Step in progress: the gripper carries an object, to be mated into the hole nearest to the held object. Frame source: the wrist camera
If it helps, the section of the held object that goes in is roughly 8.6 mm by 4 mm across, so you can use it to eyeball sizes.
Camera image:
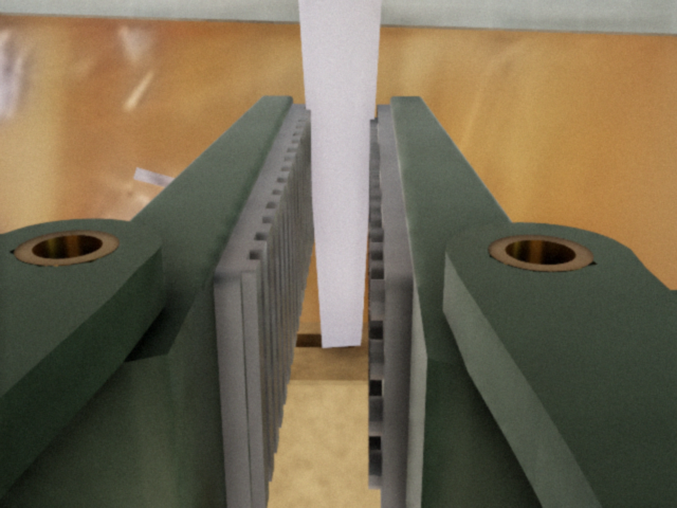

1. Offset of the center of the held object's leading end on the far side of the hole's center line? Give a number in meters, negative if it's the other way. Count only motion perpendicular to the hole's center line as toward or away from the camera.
-0.0022

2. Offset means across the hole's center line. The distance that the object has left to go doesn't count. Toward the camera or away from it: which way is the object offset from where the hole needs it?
Toward

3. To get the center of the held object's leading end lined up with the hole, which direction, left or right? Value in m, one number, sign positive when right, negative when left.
-0.0030

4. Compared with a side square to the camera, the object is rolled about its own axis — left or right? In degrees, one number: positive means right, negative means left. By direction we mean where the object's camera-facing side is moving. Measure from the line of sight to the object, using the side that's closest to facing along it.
-3.0

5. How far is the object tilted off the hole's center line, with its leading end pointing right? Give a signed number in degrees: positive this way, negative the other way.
0.0

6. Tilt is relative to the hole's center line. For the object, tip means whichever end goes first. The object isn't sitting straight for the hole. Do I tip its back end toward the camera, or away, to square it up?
Away

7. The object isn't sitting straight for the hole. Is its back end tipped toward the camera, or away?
Toward

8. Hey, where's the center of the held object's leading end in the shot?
(341, 343)

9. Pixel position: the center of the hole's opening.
(324, 340)

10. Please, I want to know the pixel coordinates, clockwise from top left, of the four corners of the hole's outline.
(294, 333), (355, 334), (355, 347), (291, 347)

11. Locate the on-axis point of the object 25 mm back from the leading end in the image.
(340, 196)

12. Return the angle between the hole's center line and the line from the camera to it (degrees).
67.3

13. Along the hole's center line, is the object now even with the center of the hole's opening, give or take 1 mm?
yes

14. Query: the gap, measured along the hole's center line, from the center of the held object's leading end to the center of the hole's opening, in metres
0.0005

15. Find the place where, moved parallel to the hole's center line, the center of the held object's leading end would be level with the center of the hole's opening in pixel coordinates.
(341, 345)

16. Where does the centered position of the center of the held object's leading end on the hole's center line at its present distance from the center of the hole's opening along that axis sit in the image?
(324, 338)
